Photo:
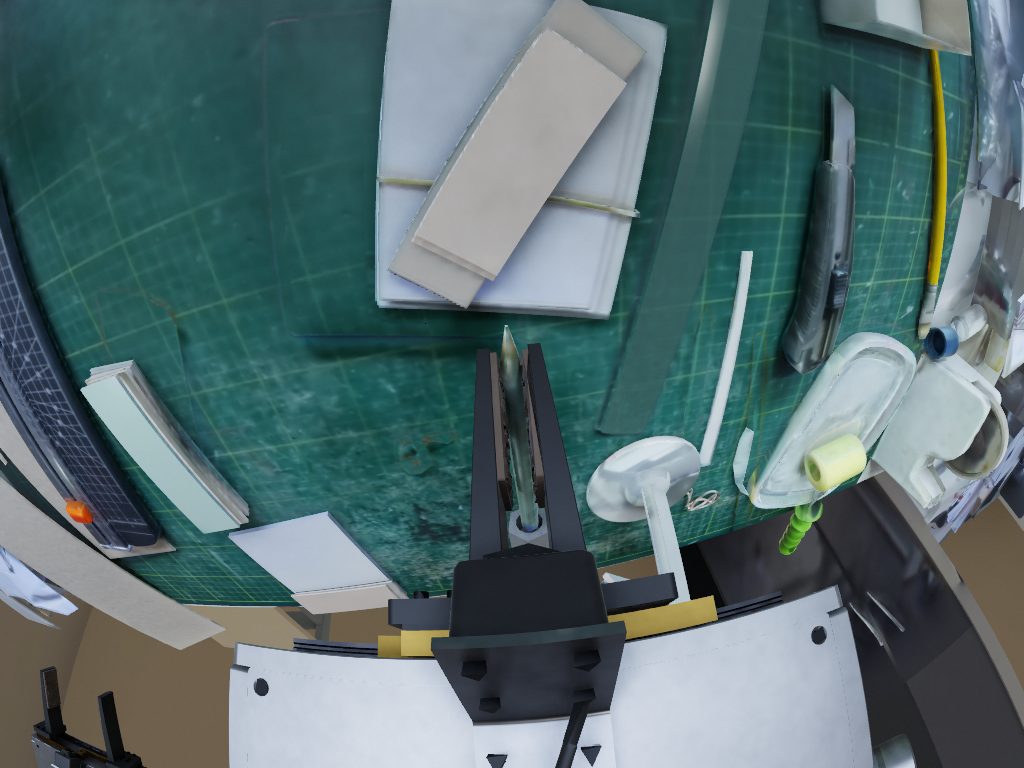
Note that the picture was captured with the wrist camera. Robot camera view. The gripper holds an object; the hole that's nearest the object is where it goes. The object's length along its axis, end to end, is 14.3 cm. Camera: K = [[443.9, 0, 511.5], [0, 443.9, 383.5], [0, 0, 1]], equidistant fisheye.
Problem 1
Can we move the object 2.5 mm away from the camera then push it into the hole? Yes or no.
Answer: No. Tilt the object's tail end 11° away from the camera, pivoting on its leading end. Then make that move, and slide it straight in.
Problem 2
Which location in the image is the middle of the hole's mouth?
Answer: [529, 521]
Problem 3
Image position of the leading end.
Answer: [530, 524]
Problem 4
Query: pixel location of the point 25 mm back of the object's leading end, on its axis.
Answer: [527, 504]
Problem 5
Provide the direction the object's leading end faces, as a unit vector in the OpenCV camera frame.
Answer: [0.08, 0.67, 0.74]
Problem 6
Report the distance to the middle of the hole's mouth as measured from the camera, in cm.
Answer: 25.6 cm
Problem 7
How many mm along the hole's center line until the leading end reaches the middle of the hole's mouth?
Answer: 1.2 mm
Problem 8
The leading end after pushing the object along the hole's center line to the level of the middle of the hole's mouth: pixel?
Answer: [530, 525]
